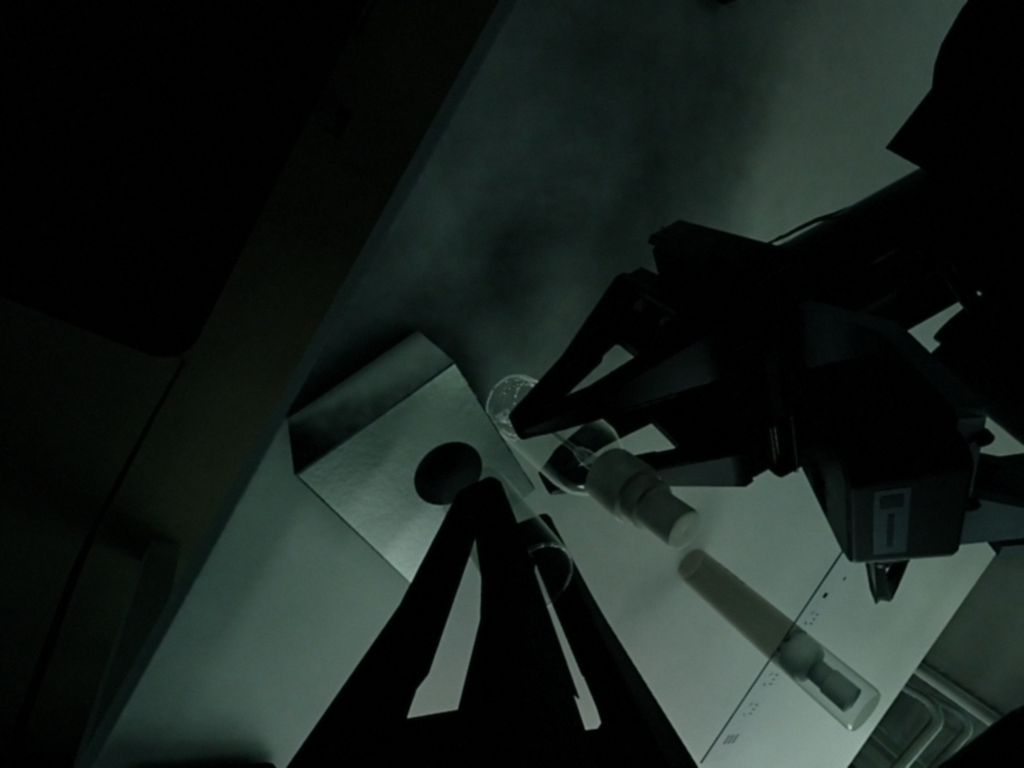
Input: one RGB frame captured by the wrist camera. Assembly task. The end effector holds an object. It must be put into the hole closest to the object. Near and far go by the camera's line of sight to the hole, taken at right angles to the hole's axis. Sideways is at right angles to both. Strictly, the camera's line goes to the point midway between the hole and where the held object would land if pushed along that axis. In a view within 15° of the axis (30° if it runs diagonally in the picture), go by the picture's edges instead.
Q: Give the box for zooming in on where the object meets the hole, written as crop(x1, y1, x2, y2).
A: crop(330, 380, 530, 580)
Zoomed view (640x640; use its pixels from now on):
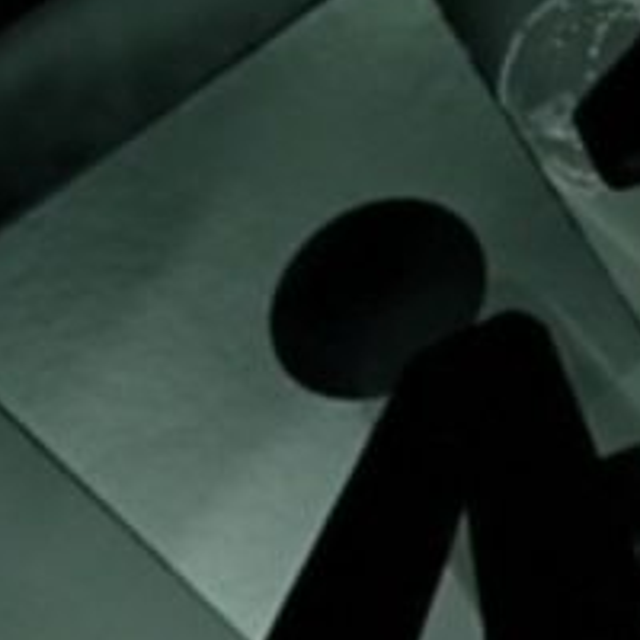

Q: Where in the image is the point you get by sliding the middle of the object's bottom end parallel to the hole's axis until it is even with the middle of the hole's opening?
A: [389, 269]

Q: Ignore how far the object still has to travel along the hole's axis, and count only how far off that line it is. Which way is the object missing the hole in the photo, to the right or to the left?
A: It's missing it to the right.

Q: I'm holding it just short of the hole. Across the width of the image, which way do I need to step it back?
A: To the left.

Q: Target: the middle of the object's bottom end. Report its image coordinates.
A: [470, 381]

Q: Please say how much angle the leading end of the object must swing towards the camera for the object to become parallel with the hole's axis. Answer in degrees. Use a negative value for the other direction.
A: 1

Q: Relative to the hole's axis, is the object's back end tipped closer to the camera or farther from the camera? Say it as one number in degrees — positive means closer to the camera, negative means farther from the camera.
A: 1

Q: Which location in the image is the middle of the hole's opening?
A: [381, 301]

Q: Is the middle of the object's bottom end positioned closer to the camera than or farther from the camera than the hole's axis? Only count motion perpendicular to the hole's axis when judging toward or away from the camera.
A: Closer

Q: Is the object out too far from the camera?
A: No

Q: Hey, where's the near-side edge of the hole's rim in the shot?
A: [326, 223]

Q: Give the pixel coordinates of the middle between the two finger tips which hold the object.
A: [566, 411]

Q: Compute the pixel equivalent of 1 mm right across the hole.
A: 8.6

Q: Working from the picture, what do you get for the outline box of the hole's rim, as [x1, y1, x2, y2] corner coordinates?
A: [270, 198, 486, 400]

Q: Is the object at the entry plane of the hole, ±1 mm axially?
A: No

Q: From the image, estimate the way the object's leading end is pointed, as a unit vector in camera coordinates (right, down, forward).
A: [-0.45, -0.32, 0.84]

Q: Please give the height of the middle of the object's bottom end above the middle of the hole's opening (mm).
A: 24.2 mm
